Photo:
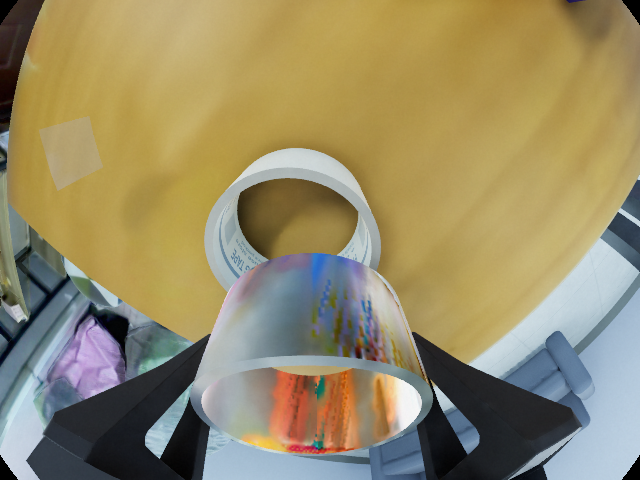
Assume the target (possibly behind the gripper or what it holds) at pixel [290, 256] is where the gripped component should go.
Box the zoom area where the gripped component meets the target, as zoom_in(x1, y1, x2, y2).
zoom_in(50, 60, 440, 450)
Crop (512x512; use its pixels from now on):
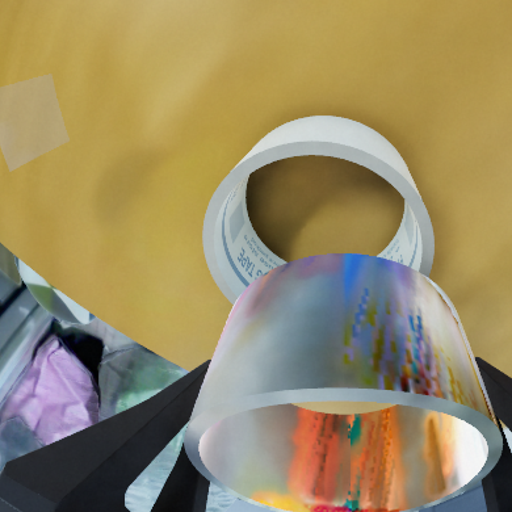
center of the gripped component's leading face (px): (343, 355)
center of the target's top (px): (315, 258)
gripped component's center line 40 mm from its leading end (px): (343, 457)
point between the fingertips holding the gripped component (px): (343, 377)
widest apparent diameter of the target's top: 232 px
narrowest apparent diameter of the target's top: 197 px
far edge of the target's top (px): (312, 340)
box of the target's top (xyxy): [203, 142, 434, 340]
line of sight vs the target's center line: 34 deg
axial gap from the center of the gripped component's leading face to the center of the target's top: 22.1 mm
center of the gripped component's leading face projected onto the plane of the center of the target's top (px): (344, 314)
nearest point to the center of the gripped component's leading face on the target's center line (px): (309, 298)
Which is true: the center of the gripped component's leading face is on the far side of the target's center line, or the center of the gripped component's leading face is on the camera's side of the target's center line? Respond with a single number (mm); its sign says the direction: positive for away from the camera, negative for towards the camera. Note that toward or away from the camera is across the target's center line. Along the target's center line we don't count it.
25.6
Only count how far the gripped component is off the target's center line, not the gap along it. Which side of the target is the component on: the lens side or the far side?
the far side
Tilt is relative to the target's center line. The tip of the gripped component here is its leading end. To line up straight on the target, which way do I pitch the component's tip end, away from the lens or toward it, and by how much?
Toward the lens, 2°
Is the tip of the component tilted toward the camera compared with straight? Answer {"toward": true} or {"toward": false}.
{"toward": false}
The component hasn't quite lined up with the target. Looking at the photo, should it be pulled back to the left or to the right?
It should be pulled back to the left.
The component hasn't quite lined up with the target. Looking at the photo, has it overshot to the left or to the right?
It has overshot to the right.
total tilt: 2 deg
